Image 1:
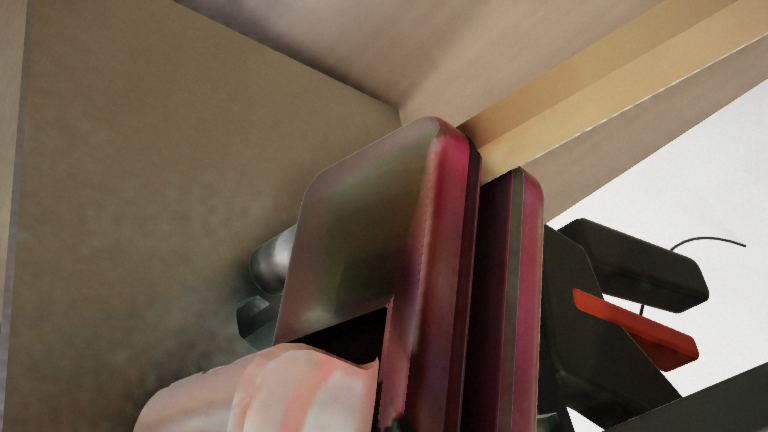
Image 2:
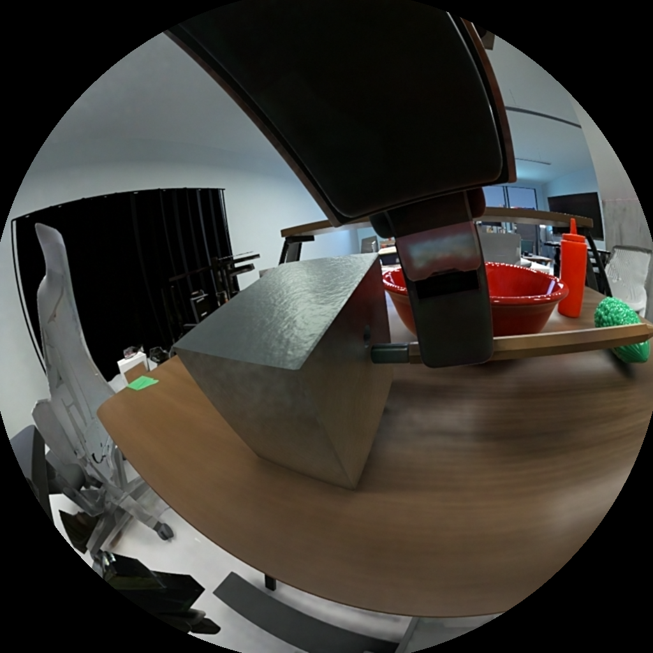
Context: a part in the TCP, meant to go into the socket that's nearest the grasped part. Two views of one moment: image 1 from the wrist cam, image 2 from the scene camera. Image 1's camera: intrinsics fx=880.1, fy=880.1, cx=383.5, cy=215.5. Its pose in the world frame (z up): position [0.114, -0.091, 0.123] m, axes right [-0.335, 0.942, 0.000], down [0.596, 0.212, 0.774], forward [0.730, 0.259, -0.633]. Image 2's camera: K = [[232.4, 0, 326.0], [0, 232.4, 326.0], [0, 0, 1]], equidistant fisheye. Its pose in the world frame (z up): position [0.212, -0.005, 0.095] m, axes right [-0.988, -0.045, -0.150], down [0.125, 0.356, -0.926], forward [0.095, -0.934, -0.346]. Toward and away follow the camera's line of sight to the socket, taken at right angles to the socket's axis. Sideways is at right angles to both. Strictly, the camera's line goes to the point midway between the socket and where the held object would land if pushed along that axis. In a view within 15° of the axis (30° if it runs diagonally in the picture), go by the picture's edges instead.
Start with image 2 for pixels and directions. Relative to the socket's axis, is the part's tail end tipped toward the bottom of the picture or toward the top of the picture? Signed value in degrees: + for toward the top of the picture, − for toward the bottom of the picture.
5

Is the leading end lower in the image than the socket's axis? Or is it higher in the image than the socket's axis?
lower

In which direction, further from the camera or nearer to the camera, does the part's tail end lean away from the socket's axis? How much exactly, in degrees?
nearer, 3 degrees

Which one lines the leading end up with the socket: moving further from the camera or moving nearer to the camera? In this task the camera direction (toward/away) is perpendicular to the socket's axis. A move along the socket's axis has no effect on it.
nearer

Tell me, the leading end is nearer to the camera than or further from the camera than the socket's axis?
further
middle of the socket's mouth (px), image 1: x=261, y=324
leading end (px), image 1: x=267, y=272
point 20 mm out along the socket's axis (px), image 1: x=369, y=253
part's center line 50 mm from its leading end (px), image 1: x=591, y=88
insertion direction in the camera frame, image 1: [-0.68, 0.46, 0.57]
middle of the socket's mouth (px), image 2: x=367, y=336
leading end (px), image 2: x=372, y=354
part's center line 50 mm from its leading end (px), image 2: x=521, y=346
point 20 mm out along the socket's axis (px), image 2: x=428, y=338
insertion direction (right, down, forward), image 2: [-0.89, -0.03, 0.46]
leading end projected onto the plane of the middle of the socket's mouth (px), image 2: x=369, y=353
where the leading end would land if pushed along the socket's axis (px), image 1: x=262, y=276

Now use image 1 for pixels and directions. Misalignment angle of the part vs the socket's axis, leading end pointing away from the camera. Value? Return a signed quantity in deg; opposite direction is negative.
4

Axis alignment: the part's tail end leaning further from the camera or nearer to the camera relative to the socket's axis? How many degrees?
nearer, 4 degrees

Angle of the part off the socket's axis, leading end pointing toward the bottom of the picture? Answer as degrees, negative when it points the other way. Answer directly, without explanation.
-4
